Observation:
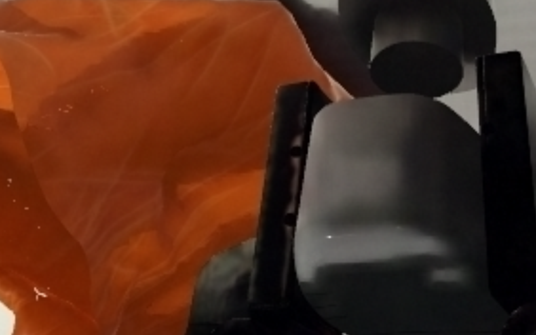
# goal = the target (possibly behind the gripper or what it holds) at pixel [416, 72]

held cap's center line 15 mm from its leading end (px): (406, 264)
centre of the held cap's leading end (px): (411, 176)
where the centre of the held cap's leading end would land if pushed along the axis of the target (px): (417, 67)
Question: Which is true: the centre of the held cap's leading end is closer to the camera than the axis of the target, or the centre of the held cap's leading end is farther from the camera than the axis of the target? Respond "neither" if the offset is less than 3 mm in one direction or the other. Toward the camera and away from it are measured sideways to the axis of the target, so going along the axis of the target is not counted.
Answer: neither
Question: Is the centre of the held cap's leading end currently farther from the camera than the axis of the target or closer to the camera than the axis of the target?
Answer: closer
